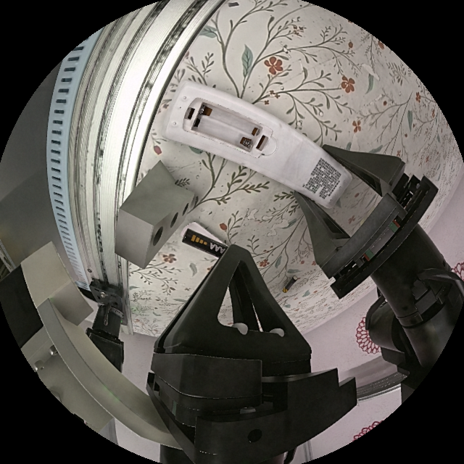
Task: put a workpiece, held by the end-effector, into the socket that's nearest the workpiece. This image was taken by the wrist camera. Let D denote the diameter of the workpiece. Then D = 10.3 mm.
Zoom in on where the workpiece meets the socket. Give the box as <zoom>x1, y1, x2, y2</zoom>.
<zoom>140, 190, 240, 290</zoom>
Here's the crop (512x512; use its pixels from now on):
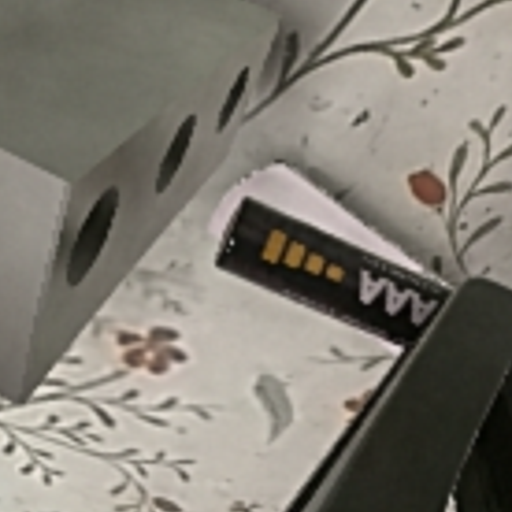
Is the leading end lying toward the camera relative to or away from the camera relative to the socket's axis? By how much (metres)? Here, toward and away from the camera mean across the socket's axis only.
Hard to tell from this view: somewhere between 0.0050 m toward and 0.0050 m away. A closer look or another angle would help.
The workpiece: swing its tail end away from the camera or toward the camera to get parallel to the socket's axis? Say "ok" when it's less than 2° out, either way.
toward
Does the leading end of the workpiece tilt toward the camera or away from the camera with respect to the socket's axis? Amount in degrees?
11° toward
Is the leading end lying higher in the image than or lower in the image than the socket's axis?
lower
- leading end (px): x=226, y=229
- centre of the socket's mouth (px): x=175, y=154
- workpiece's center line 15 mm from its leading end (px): x=329, y=275
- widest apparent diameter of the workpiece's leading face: 79 px
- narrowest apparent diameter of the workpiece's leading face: 6 px
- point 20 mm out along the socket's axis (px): x=313, y=217
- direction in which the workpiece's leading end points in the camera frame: [-0.85, -0.41, -0.32]
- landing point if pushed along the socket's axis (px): x=157, y=196
